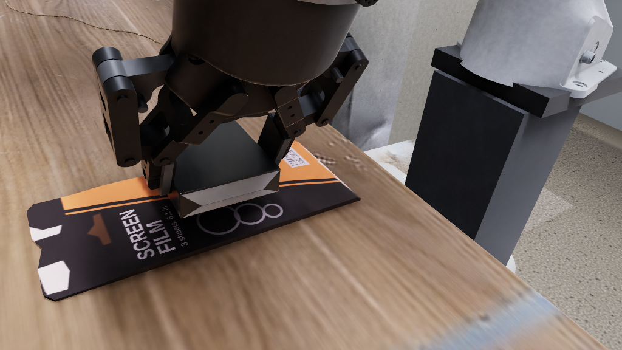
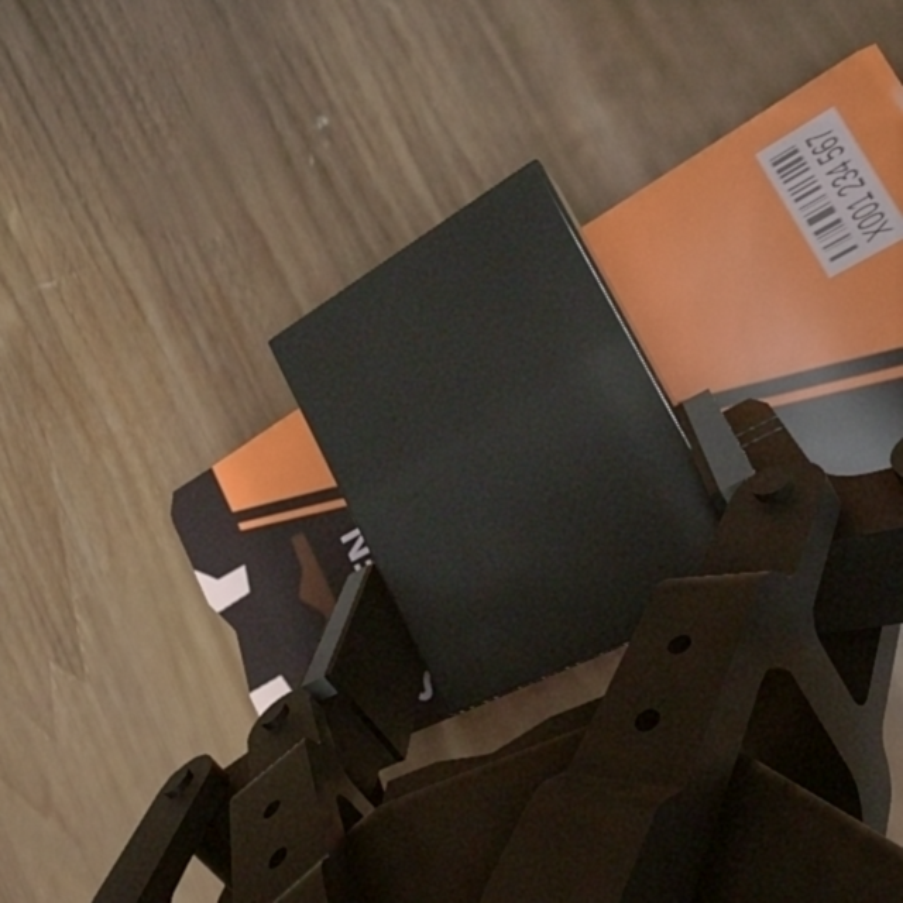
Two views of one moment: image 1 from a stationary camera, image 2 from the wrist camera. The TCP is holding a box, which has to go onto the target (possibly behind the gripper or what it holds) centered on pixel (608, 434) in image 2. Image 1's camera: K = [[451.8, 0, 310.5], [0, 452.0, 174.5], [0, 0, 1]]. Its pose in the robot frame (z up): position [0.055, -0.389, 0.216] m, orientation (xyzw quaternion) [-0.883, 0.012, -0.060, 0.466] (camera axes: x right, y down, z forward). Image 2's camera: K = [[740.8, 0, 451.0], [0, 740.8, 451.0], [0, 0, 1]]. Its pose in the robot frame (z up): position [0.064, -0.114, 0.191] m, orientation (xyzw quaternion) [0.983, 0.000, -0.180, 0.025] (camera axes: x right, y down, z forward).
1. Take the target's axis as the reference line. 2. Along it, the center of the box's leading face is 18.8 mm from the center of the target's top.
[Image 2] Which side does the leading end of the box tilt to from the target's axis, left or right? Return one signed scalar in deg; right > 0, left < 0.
-1
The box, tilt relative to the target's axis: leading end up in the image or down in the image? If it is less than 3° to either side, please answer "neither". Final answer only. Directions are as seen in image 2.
neither
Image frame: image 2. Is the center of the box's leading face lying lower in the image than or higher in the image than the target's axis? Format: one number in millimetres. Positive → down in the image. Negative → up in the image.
1.9
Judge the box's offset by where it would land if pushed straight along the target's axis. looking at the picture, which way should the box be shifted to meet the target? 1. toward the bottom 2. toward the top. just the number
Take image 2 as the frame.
2
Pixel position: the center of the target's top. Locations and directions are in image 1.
(231, 189)
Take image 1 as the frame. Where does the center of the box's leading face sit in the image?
(207, 168)
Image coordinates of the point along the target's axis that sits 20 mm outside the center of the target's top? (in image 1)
(231, 166)
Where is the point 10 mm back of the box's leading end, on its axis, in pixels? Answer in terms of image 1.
(206, 156)
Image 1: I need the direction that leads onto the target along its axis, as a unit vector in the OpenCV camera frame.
[-0.10, 0.82, 0.56]
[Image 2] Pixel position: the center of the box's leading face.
(515, 444)
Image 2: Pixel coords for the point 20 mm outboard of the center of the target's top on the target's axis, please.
(593, 436)
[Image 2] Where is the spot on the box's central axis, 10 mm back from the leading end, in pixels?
(503, 447)
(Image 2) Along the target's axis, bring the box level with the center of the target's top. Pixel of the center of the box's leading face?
(536, 441)
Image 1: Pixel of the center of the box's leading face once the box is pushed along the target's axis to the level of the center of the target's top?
(207, 190)
